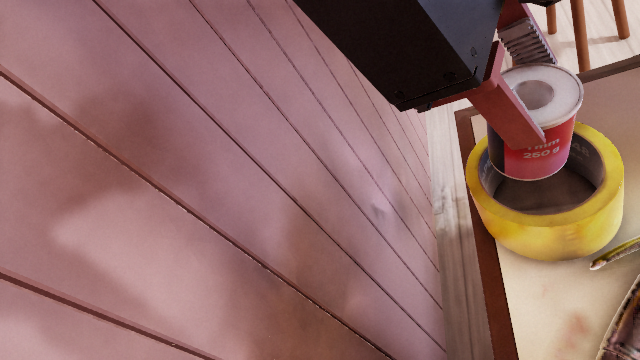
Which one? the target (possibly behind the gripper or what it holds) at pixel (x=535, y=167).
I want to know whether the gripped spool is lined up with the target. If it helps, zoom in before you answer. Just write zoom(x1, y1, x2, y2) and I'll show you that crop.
zoom(380, 40, 640, 300)
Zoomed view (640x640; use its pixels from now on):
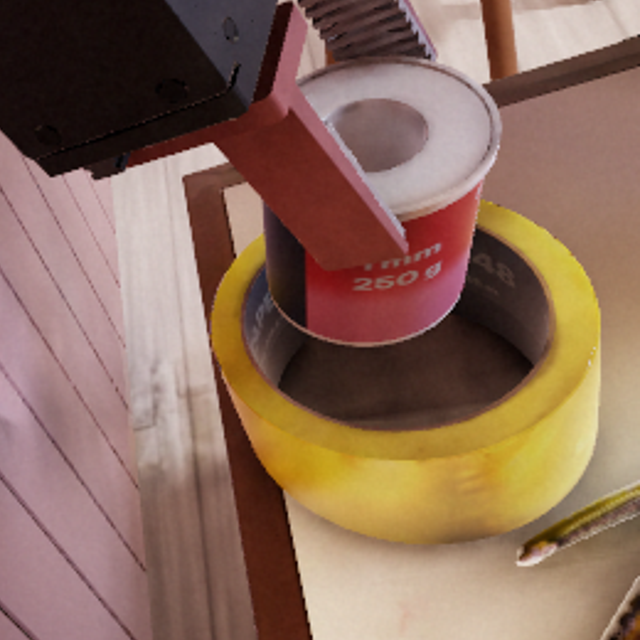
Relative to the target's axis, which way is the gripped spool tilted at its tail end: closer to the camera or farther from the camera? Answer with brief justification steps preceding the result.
If it were straight, the gripped spool would be seen about 40° from end-on
It's seen about 37° from end-on
Its tail end leans 40 - 37 = 3° closer to the camera, so its bottom points farther from the camera
Answer: Closer
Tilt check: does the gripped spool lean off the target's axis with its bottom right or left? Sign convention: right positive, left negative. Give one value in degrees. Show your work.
Bottom at (361, 273)
50 mm back along its center line: (368, 156)
If it were straight, that would be at (334, 154)
The difference has a component of 32.6 px right
At about 4.39 px/mm, that's 32.6 / 4.39 = 7.4 mm
Its tail end leans asin(7.4 / 50) = 9° that way, so its bottom points left
Answer: -9
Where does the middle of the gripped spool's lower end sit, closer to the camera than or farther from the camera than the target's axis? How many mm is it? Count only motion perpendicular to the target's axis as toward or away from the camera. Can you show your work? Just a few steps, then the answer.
Bottom at (361, 273), target at (383, 313)
Gap along the axis ≈ 7.4 mm
Pushed straight in, it lands at (365, 289)
Its miss has a component of 27.1 px farther from the camera
Scale that way ≈ 2.64 px/mm
Offset = 27.1 / 2.64 = 10.3 mm
Answer: Farther, 10.3 mm
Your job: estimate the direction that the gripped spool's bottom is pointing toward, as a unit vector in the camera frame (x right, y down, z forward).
[0.36, 0.55, 0.75]
